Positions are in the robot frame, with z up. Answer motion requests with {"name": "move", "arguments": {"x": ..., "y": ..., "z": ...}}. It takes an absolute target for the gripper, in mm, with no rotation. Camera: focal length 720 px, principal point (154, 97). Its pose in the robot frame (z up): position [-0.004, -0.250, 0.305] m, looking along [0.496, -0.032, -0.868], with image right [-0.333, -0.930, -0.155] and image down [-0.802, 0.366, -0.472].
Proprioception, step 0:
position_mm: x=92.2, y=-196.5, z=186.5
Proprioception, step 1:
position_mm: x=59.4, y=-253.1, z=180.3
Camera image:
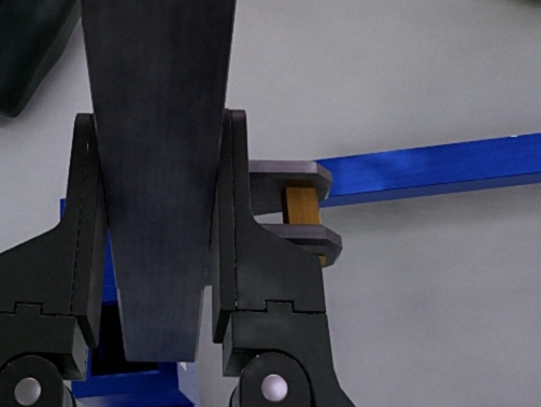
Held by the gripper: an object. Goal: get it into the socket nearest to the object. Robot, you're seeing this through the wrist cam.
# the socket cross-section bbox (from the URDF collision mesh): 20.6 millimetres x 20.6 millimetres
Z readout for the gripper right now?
180.3
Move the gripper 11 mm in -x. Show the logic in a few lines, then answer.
Now at x=59.4, y=-253.1, z=180.3
Move by x=-11.0, y=0.0, z=0.0
x: 59.4 - 11.0 = 48.4
y: -253.1 + 0.0 = -253.1
z: 180.3 + 0.0 = 180.3
Final answer: {"name": "move", "arguments": {"x": 48.4, "y": -253.1, "z": 180.3}}
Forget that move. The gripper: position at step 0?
x=92.2, y=-196.5, z=186.5
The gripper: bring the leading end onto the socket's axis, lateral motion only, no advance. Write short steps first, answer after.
Now at x=59.4, y=-253.1, z=180.3
Move by x=4.0, y=12.9, z=0.0
x: 59.4 + 4.0 = 63.4
y: -253.1 + 12.9 = -240.2
z: 180.3 + 0.0 = 180.3
Final answer: {"name": "move", "arguments": {"x": 63.4, "y": -240.2, "z": 180.3}}
